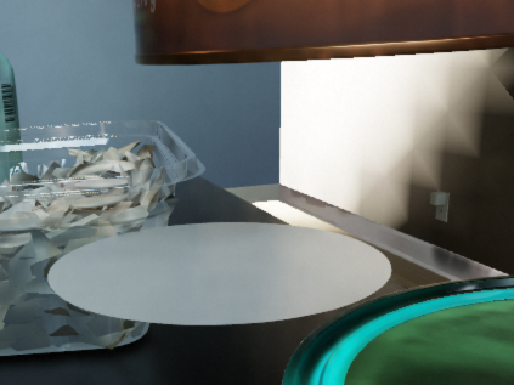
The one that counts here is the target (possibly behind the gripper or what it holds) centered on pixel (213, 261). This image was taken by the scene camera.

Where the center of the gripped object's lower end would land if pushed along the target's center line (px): (330, 242)
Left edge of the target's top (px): (54, 261)
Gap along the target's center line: 41.1 mm
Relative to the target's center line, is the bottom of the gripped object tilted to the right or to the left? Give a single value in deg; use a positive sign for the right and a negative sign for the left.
-1
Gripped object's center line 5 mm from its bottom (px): (338, 25)
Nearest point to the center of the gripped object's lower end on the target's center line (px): (208, 60)
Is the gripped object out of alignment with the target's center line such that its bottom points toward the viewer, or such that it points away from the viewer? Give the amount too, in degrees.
Away, 1°
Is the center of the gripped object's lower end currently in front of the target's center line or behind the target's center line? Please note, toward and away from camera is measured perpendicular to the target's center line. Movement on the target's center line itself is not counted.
Behind
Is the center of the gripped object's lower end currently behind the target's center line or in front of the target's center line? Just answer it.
Behind
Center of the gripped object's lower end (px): (337, 51)
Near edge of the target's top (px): (195, 325)
